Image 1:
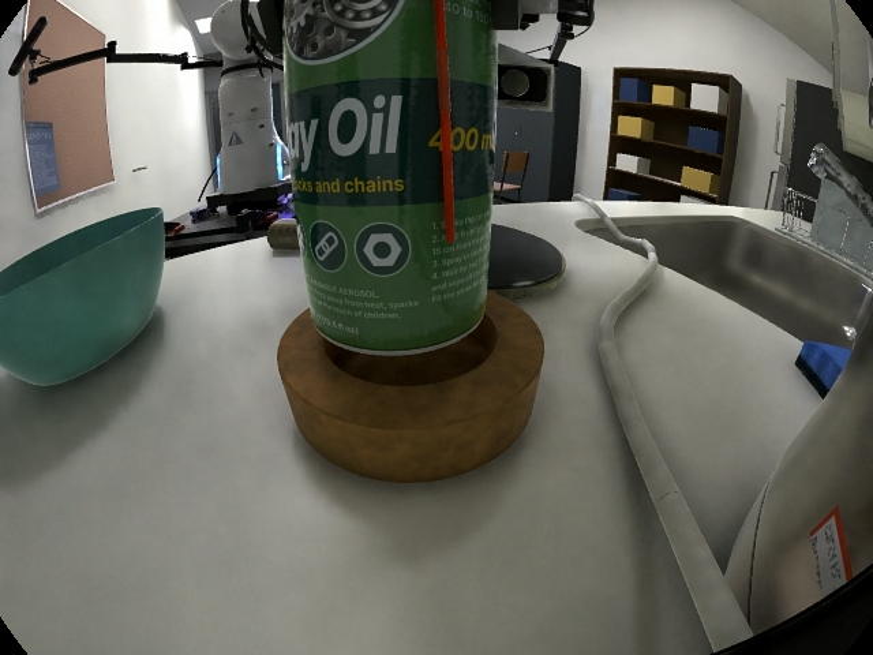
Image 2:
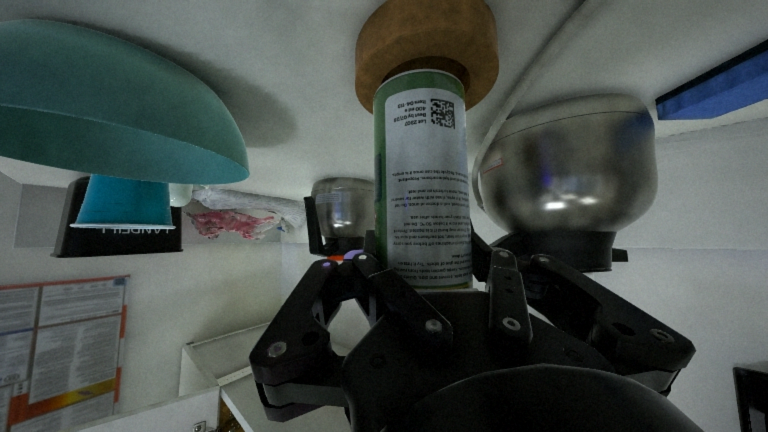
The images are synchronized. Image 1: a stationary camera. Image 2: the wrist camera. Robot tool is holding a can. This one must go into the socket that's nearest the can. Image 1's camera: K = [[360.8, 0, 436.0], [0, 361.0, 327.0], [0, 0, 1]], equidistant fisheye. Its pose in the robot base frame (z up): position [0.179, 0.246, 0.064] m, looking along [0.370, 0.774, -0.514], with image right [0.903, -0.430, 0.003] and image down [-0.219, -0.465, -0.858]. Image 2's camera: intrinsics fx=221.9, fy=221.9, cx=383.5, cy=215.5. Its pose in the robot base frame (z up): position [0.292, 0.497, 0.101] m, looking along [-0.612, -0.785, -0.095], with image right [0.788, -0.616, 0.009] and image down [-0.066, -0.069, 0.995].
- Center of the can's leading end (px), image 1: (398, 307)
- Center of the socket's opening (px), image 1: (409, 329)
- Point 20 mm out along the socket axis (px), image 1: (407, 280)
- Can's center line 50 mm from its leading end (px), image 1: (392, 172)
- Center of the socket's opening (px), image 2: (423, 91)
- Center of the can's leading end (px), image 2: (417, 99)
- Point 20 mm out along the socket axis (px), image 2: (423, 117)
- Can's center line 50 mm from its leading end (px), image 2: (419, 166)
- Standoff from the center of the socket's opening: 7.6 mm
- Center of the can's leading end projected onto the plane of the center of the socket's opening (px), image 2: (417, 89)
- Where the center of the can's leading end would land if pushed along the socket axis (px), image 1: (399, 324)

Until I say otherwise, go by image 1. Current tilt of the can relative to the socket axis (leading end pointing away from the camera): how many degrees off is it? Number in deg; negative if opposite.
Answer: 1

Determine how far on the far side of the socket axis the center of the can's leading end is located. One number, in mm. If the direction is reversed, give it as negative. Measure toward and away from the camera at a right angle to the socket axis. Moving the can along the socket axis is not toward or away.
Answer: 3.9

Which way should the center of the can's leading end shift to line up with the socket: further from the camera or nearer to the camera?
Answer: Nearer
